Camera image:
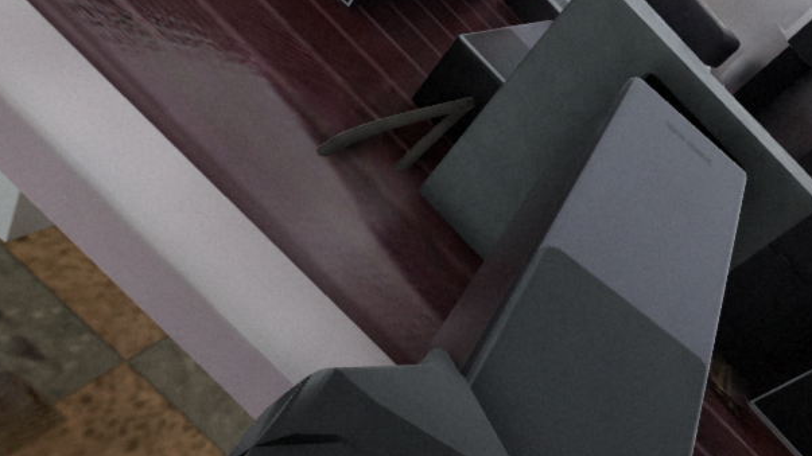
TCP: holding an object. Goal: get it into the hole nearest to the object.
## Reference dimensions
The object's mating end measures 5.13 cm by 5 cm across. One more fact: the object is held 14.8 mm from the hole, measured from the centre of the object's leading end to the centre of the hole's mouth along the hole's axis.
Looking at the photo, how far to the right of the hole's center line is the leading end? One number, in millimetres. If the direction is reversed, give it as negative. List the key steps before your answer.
Leading end at (646, 161), hole at (650, 165)
Gap along the axis ≈ 14.8 mm
Pushed straight in, it lands at (655, 150)
Its miss has a component of 4.8 px to the right
Scale that way ≈ 2.58 px/mm
Offset = 4.8 / 2.58 = 1.9 mm
Answer: 1.9
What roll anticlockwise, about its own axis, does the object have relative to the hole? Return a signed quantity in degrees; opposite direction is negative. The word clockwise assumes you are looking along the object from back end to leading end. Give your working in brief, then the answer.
Across its leading end, its midline runs from (593, 115) to (697, 204)
Matched to the hole, that would run from (592, 116) to (698, 203)
So it's rolled about 1° clockwise
Answer: -1
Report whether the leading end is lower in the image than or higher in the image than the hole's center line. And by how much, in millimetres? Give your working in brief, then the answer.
Leading end at (646, 161), hole at (650, 165)
Gap along the axis ≈ 14.8 mm
Pushed straight in, it lands at (655, 150)
Its miss has a component of 15.6 px toward the top of the picture
Scale that way ≈ 2.5 px/mm
Offset = 15.6 / 2.5 = 6.2 mm
Answer: 6.2 mm higher
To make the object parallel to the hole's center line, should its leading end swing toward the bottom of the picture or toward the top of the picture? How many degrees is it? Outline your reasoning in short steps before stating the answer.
Leading end at (646, 161)
50 mm back along its center line: (601, 266)
If it were straight, that would be at (603, 212)
The difference has a component of 59.7 px toward the bottom of the picture
At about 3.28 px/mm, that's 59.7 / 3.28 = 18.2 mm
Its back end leans asin(18.2 / 50) = 21° that way, so its leading end points toward the top of the picture
Answer: 21° down
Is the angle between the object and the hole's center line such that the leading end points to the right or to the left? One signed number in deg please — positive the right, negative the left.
2
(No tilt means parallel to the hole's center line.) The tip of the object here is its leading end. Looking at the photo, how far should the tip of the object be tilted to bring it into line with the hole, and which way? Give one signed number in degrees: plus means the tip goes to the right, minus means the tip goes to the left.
-2°
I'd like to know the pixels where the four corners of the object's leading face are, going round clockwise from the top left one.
(556, 150), (637, 72), (749, 172), (654, 231)
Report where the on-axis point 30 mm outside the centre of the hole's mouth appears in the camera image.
(630, 190)
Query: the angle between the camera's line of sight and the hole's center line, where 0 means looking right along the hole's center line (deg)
21
